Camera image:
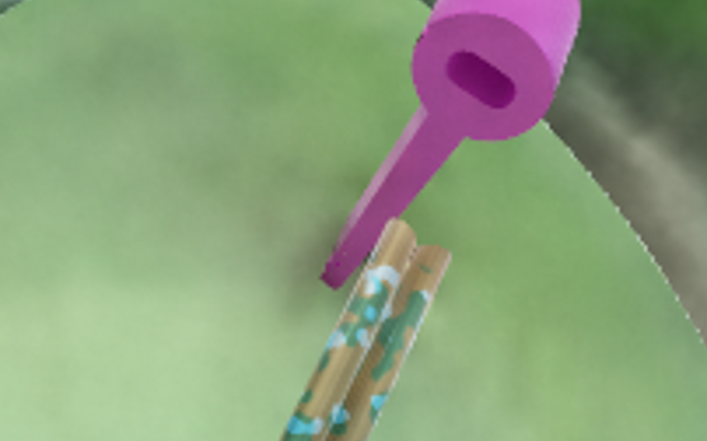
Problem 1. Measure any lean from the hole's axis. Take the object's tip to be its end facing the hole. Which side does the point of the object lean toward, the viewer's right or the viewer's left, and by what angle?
The viewer's right, 2.4°

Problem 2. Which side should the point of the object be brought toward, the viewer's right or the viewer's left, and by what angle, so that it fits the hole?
The viewer's left, 2.4°

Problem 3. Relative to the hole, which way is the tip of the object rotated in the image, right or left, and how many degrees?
Right, 2.4 degrees

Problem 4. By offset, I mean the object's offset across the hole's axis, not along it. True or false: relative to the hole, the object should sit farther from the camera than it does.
False

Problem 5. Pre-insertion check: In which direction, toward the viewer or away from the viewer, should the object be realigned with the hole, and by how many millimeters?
Toward the viewer, 13.2 mm

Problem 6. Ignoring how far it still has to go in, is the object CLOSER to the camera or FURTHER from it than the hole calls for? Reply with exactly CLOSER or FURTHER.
FURTHER

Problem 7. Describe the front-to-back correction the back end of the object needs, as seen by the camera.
Leaning toward the camera
